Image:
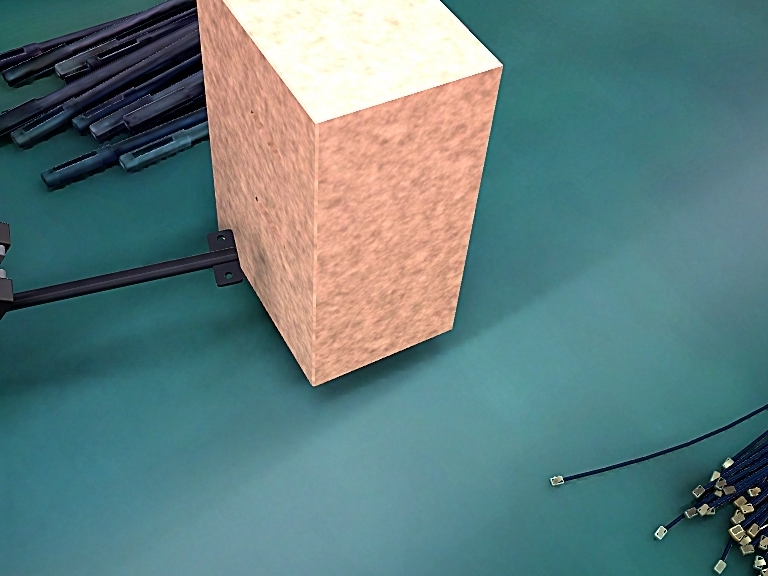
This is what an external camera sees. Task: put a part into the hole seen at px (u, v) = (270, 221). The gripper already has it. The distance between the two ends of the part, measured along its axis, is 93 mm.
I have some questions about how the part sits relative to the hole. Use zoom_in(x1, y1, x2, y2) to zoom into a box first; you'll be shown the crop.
zoom_in(0, 70, 320, 390)
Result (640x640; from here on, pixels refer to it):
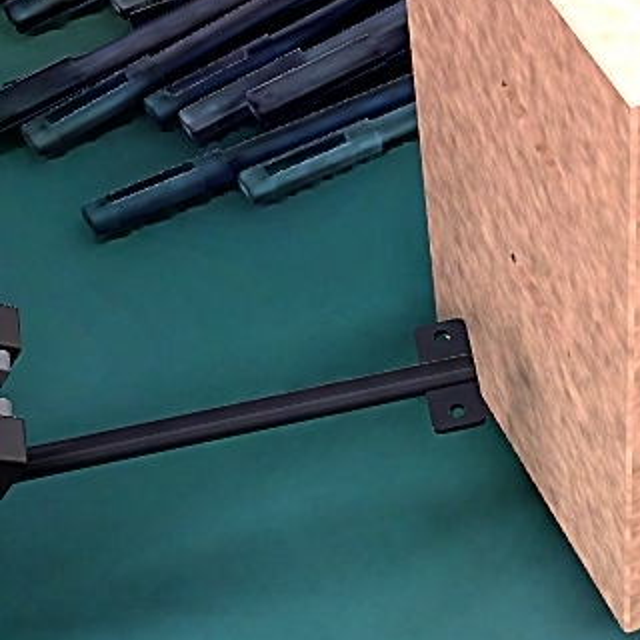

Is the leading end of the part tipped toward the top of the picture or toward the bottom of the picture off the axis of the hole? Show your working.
Leading end at (475, 368)
50 mm back along its center line: (109, 446)
If it were straight, that would be at (118, 494)
The difference has a component of 48.3 px toward the top of the picture
At about 7.61 px/mm, that's 48.3 / 7.61 = 6.3 mm
Its back end leans asin(6.3 / 50) = 7° that way, so its leading end points toward the bottom of the picture
Answer: Down

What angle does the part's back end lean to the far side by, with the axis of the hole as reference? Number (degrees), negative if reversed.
14

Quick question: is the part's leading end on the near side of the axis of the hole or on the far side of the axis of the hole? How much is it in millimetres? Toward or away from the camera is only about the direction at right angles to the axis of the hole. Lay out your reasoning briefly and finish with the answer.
Leading end at (475, 368), hole at (540, 303)
Gap along the axis ≈ 9.2 mm
Pushed straight in, it lands at (536, 346)
Its miss has a component of 18.3 px to the far side
Scale that way ≈ 1.97 px/mm
Offset = 18.3 / 1.97 = 9.3 mm
Answer: Far side, 9.3 mm

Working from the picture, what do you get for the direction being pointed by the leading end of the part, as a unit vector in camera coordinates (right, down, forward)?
[0.97, -0.22, 0.13]

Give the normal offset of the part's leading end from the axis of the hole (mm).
10.8 mm
